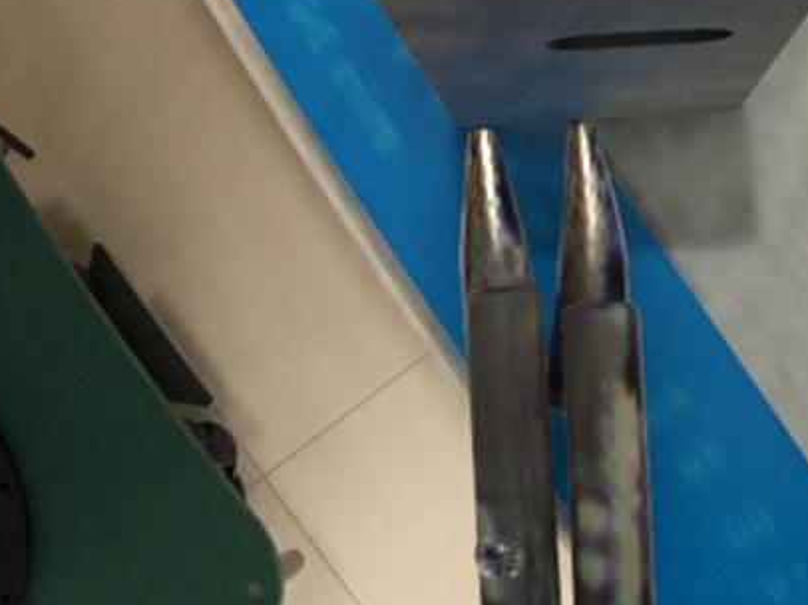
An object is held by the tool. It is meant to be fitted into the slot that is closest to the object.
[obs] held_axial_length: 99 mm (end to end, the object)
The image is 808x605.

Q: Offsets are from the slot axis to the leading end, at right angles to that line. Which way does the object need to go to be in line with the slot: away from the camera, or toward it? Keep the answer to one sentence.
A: It needs to go toward the camera.
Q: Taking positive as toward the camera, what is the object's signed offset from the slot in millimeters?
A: -4 mm
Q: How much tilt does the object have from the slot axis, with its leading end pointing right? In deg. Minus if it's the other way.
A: 0
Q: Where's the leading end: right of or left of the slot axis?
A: left
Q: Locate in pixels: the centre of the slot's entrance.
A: [640, 39]
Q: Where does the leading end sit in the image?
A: [531, 125]
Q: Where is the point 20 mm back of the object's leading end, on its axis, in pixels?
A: [542, 326]
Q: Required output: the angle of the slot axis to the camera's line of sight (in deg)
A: 74
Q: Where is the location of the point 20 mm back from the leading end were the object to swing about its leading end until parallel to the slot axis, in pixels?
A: [543, 326]
